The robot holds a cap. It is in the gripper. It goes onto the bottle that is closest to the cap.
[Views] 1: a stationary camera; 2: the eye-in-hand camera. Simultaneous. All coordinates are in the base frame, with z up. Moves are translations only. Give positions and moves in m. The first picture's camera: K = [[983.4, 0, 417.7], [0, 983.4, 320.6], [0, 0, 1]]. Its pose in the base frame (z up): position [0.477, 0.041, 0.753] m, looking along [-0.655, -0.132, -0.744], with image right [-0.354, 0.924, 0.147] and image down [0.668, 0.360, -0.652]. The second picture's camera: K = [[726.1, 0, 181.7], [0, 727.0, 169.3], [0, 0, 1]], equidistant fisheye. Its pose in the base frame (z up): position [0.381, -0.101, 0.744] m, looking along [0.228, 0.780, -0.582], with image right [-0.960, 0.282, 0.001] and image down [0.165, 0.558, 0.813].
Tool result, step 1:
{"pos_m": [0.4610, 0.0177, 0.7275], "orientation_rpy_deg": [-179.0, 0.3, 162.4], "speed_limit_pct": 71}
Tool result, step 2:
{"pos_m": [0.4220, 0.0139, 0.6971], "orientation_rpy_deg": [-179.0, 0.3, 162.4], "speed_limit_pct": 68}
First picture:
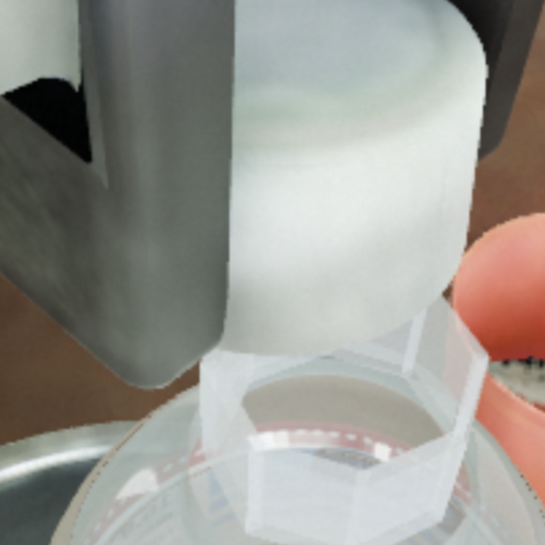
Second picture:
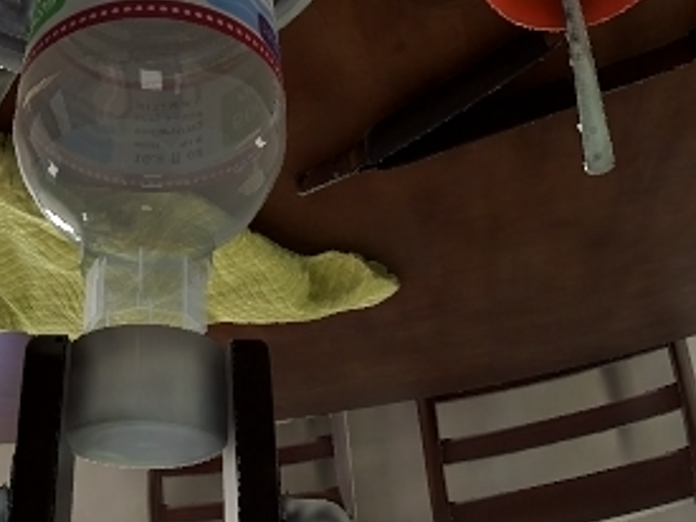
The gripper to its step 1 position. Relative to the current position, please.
[0.0390, 0.0038, 0.0304]
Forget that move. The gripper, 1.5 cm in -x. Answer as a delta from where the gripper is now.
[-0.0150, 0.0000, 0.0000]
